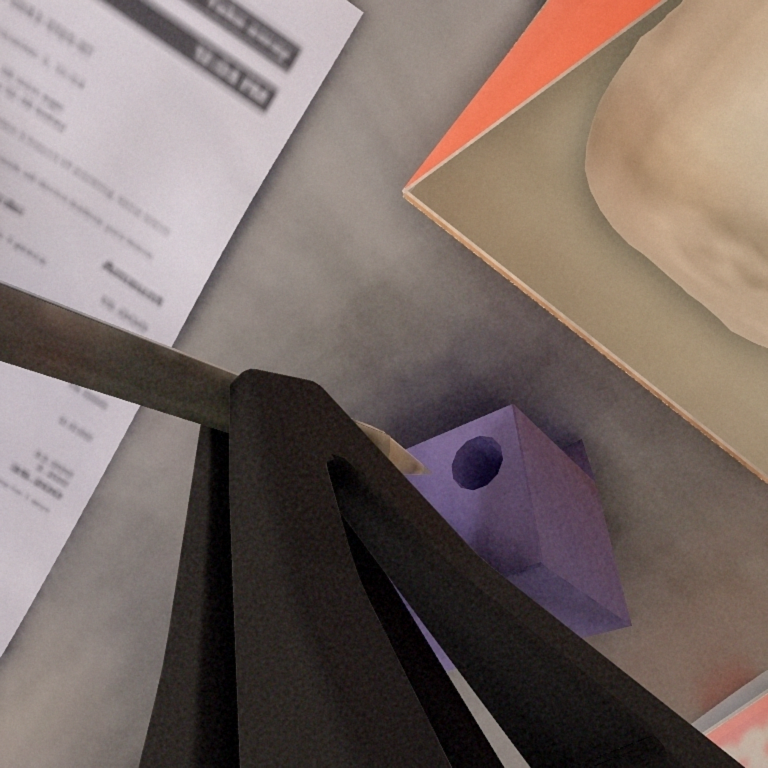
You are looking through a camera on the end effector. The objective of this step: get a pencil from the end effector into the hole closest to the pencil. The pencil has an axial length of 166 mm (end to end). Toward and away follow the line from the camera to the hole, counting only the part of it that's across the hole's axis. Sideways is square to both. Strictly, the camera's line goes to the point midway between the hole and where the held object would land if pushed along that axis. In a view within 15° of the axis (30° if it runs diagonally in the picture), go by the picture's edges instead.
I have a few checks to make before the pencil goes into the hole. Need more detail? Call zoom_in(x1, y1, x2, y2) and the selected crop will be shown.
zoom_in(340, 390, 530, 580)
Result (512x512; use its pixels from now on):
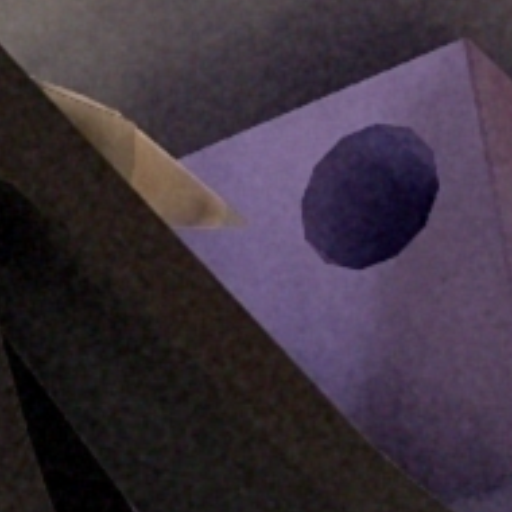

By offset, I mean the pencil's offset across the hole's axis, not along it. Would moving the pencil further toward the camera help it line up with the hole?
Yes

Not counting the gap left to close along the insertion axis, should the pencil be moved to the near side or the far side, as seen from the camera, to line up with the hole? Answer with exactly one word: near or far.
near

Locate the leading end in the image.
[252, 226]

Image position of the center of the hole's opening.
[368, 195]

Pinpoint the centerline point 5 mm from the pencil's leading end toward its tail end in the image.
[204, 209]

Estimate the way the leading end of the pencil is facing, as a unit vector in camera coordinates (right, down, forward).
[0.65, 0.30, 0.69]

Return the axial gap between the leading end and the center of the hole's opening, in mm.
6.0 mm

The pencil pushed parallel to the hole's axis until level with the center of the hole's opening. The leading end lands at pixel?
[302, 261]

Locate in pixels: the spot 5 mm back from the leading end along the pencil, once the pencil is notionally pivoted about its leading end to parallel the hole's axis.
[209, 195]
